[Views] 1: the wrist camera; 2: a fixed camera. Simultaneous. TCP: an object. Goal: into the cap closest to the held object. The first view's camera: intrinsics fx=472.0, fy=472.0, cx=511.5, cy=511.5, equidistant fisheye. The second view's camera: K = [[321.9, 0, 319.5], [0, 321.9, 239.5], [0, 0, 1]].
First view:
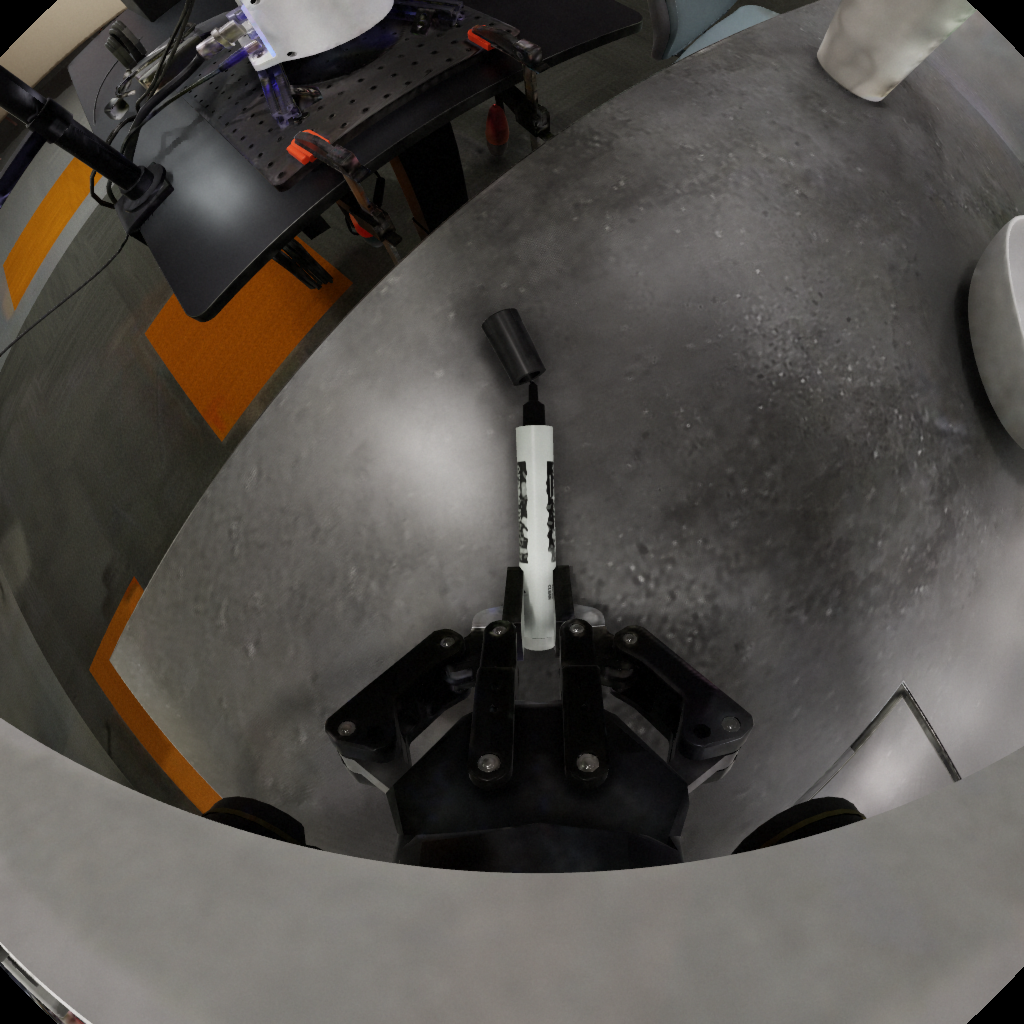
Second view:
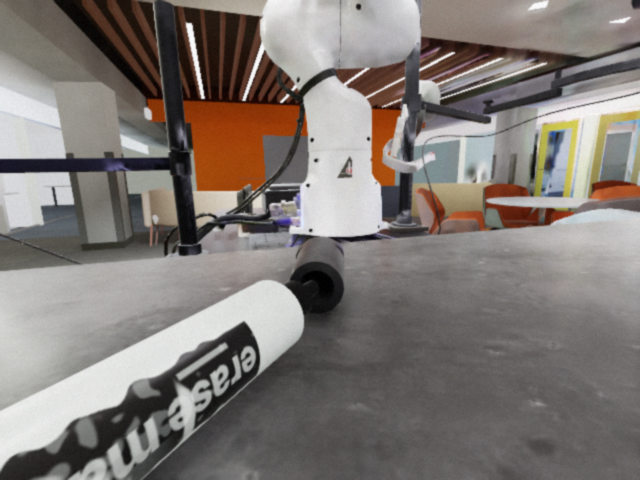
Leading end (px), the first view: [532, 381]
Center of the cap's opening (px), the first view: [529, 376]
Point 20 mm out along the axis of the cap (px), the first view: [549, 416]
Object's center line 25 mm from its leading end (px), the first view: [534, 437]
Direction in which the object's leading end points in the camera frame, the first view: [-0.02, -1.00, -0.03]
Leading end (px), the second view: [316, 284]
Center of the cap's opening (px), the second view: [316, 288]
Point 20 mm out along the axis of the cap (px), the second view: [311, 318]
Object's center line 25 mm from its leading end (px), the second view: [262, 321]
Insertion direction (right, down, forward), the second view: [0.05, -0.21, 0.98]
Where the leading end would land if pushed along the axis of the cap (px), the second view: [316, 281]
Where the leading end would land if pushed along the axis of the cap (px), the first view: [530, 375]

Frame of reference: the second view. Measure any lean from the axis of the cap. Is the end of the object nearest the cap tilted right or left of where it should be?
right

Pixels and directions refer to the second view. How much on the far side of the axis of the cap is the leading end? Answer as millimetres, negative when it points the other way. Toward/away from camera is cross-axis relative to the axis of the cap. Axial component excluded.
-2.0

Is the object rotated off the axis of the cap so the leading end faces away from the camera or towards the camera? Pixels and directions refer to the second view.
Towards
